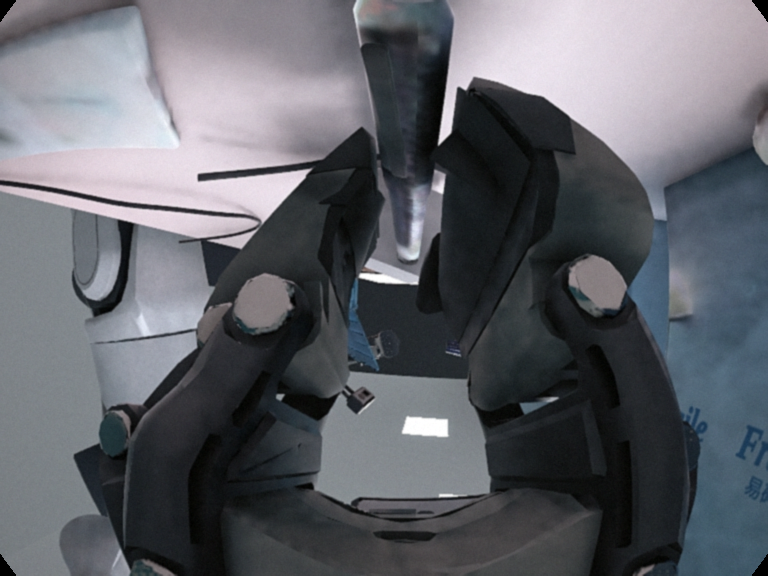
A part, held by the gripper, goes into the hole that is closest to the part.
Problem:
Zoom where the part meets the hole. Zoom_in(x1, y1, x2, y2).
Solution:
zoom_in(370, 200, 470, 300)
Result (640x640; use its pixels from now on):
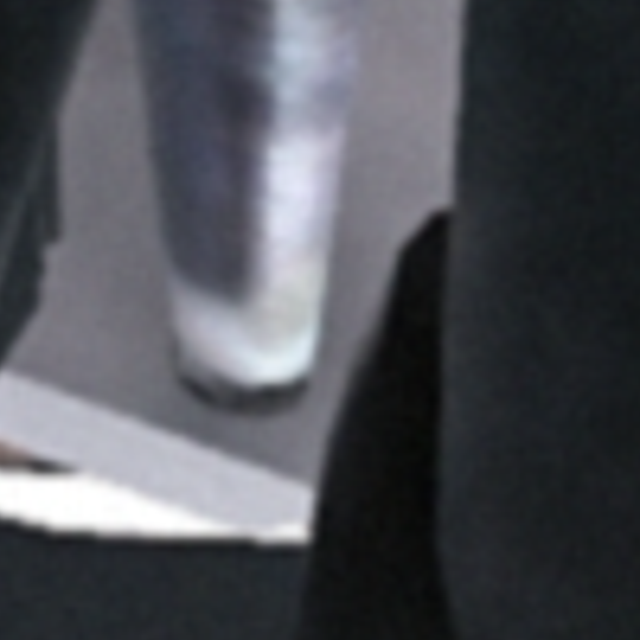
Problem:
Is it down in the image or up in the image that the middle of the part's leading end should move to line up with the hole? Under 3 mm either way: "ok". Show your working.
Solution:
Leading end at x=243, y=367, hole at x=238, y=369
Gap along the axis ≈ 2.2 mm
Pushed straight in, it lands at x=238, y=370
Its miss has a component of 1.0 px down in the image
Scale that way ≈ 12.28 px/mm
Offset = 1.0 / 12.28 = 0.1 mm
Answer: ok
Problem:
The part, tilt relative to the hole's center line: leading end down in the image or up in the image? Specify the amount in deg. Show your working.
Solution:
Leading end at x=243, y=367
50 mm back along its center line: x=240, y=174
If it were straight, that would be at x=427, y=271
The difference has a component of 95.0 px up in the image
At about 17.45 px/mm, that's 95.0 / 17.45 = 5.4 mm
Its back end leans asin(5.4 / 50) = 6° that way, so its leading end points down in the image
Answer: 6° down
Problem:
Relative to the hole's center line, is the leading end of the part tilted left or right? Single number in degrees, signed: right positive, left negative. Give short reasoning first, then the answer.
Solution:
Leading end at x=243, y=367
50 mm back along its center line: x=240, y=174
If it were straight, that would be at x=427, y=271
The difference has a component of 179.2 px left
At about 17.23 px/mm, that's 179.2 / 17.23 = 10.4 mm
Its back end leans asin(10.4 / 50) = 12° that way, so its leading end points right
Answer: 12
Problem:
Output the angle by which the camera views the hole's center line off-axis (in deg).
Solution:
13
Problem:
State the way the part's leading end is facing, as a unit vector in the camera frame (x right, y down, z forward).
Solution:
[0.08, 0.12, 0.99]
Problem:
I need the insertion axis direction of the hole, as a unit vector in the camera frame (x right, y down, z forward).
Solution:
[-0.13, 0.02, 0.99]
